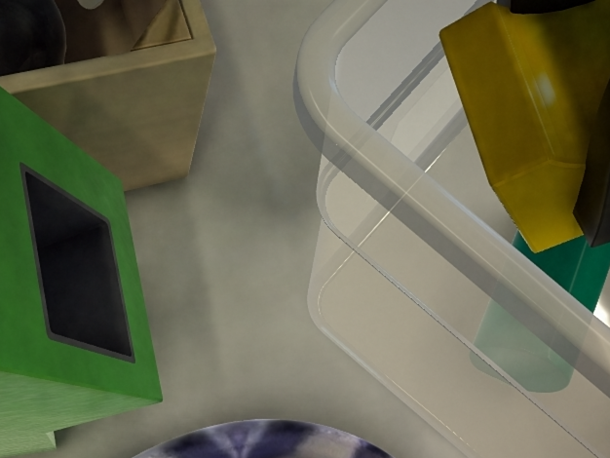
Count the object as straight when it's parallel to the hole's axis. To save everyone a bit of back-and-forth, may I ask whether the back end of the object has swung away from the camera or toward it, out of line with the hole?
Toward
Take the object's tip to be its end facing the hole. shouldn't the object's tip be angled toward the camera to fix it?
yes
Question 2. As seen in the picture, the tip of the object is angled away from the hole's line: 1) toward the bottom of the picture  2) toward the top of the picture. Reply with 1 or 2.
1
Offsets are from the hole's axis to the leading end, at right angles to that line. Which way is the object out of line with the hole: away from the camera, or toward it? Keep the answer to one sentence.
It is out of line away from the camera.
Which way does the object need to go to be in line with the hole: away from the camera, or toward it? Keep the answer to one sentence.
It needs to go toward the camera.
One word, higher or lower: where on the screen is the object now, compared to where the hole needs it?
lower
